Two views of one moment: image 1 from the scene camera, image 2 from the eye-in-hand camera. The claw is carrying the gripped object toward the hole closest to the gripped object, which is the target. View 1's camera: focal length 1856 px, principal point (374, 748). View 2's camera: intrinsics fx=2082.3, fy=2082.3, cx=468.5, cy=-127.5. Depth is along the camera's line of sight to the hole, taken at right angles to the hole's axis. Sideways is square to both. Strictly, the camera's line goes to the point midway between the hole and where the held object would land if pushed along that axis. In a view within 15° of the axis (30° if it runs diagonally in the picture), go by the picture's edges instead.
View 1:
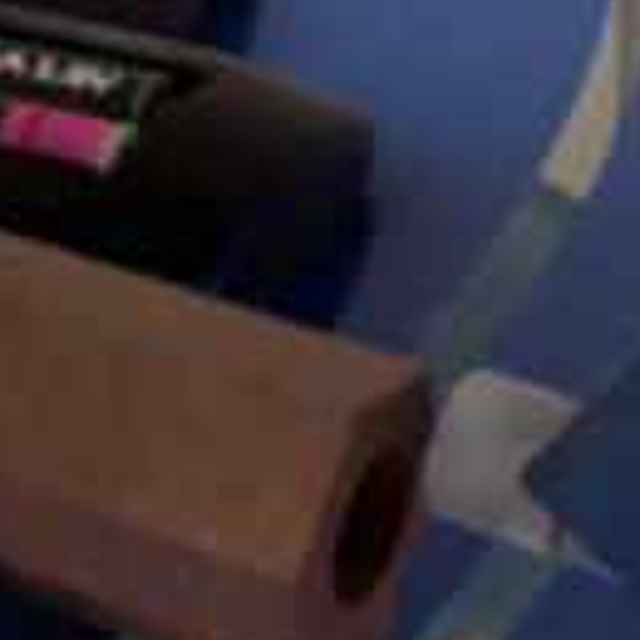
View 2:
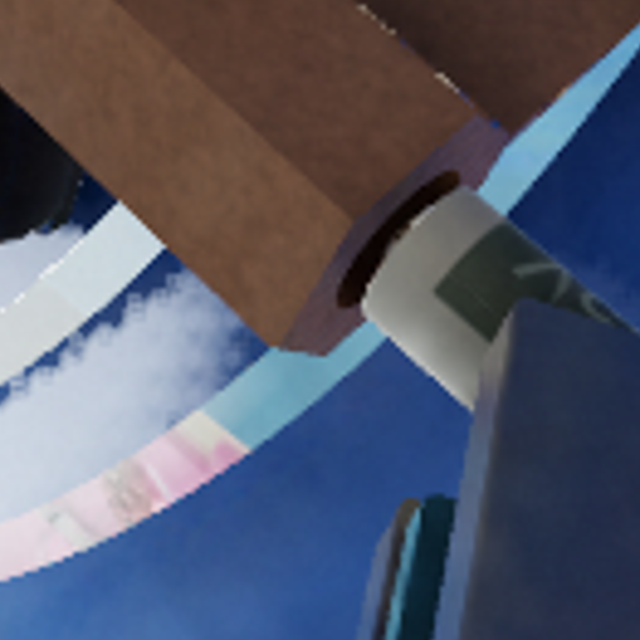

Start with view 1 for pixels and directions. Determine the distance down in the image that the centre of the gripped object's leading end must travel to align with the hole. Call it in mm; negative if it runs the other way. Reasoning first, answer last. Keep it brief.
Leading end at (439, 435), hole at (373, 526)
Gap along the axis ≈ 1.9 mm
Pushed straight in, it lands at (414, 427)
Its miss has a component of 106.7 px up in the image
Scale that way ≈ 14.69 px/mm
Offset = 106.7 / 14.69 = 7.3 mm
Answer: 7.3
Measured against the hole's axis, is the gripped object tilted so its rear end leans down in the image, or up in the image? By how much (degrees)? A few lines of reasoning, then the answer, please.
Leading end at (439, 435)
10 mm back along its center line: (572, 482)
If it were straight, that would be at (573, 479)
The difference has a component of 3.0 px down in the image
At about 15.14 px/mm, that's 3.0 / 15.14 = 0.2 mm
Its rear end leans asin(0.2 / 10) = 1° that way, so its leading end points up in the image
Answer: down, 1°
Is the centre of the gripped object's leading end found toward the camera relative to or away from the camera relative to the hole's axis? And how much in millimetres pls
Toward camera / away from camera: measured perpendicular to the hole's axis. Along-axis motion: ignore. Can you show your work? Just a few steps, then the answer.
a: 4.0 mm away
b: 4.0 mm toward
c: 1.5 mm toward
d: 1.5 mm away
View 1: leading end at (439, 435), hole at (373, 526)
View 2: leading end at (401, 236), hole at (399, 239)
Let g be the gap along the axis, d the offset away from view 1's camera, and s the offset downward in view 1
s ≈ -7.3 mm
In view 1 it looks 2.2 mm out along the axis: 0.94 g + 0.35 d + 0.01 s = 2.2
In view 2 it looks -0.2 mm across the axis (down is positive): -0.98 d - 0.18 s = -0.2
Solving: g = 1.8 mm, d = 1.5 mm
Answer: d
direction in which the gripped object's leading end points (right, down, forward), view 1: [-0.89, -0.36, 0.29]
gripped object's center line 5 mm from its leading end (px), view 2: (460, 288)
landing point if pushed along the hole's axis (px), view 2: (380, 217)
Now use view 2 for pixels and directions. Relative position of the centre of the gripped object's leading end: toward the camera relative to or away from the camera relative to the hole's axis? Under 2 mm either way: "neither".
toward
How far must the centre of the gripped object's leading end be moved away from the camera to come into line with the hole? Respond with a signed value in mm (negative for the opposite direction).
7.4
